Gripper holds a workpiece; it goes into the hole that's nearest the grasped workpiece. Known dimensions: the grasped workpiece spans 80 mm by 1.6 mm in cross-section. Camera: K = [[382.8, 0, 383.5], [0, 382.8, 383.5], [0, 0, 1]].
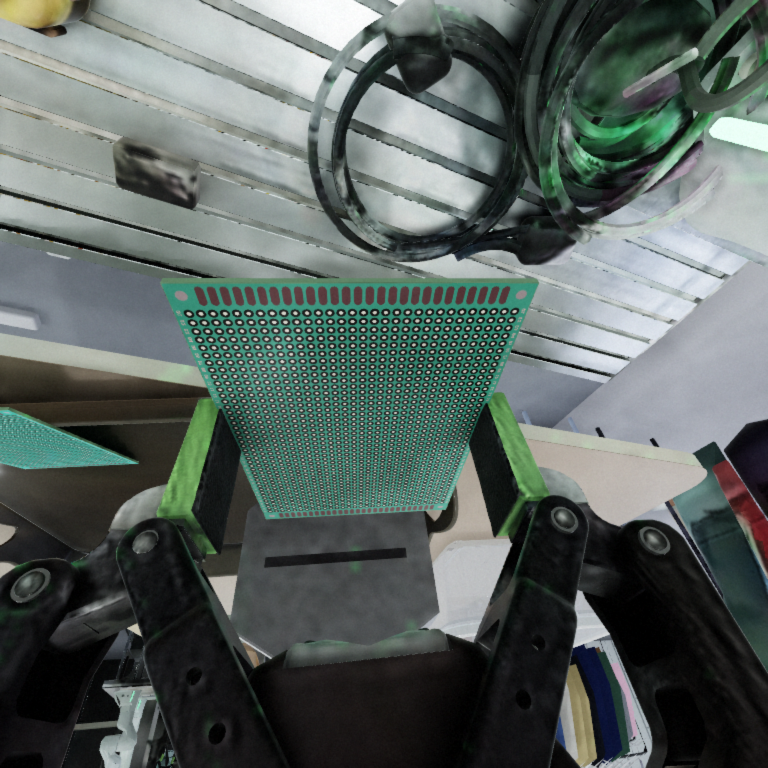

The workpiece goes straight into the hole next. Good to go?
Not yet. Move the workpiece 12.7 mm to the left and 7.0 mm away from the viewer. Then slide it straight in.

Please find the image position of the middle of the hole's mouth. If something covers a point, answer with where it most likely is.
[336, 557]

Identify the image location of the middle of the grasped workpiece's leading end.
[357, 512]

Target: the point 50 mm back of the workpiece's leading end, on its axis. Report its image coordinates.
[357, 453]

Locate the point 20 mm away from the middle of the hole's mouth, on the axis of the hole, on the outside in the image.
[334, 545]

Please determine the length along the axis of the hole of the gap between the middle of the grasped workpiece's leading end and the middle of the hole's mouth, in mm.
75.1 mm

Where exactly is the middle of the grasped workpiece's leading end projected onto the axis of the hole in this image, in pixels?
[328, 501]

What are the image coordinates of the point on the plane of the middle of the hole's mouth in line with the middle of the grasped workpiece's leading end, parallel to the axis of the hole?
[359, 566]
